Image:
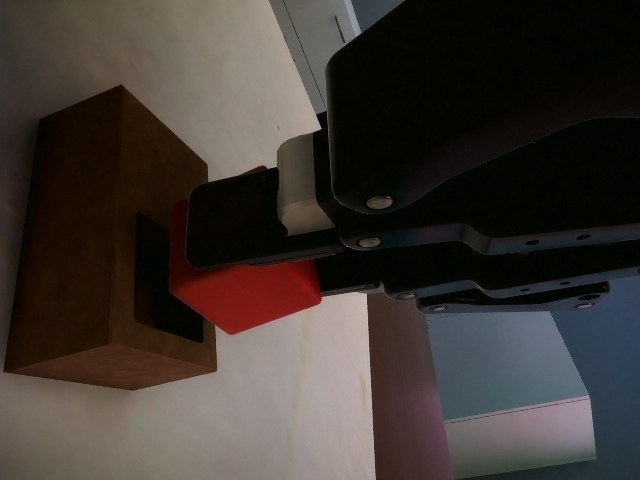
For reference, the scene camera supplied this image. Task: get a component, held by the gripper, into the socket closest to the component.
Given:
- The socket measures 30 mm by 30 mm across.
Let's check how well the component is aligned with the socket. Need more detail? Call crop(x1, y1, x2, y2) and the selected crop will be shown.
crop(60, 130, 340, 410)
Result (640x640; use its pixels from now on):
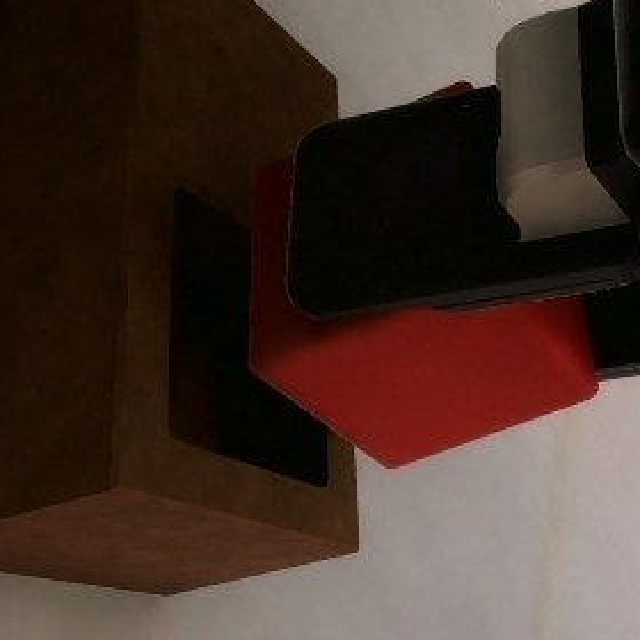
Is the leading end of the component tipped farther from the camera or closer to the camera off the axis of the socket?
closer
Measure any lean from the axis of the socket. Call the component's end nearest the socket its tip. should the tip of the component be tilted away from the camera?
yes
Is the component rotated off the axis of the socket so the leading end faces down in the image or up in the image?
down
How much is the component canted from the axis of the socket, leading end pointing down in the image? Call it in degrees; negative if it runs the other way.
5
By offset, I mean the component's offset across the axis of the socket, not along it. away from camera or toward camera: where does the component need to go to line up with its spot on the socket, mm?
toward camera, 3.6 mm
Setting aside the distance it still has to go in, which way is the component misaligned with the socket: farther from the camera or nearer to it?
Farther
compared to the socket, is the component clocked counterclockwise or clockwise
clockwise
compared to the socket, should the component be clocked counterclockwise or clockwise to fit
counterclockwise
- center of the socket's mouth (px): (255, 344)
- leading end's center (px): (319, 323)
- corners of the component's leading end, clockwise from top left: (249, 166), (377, 288), (387, 476), (241, 372)
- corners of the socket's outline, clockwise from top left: (174, 183), (320, 275), (328, 490), (167, 437)
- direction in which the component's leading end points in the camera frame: [-0.91, 0.35, 0.20]
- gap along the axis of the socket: 0.0069 m
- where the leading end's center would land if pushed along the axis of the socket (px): (270, 338)
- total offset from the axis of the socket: 0.0036 m
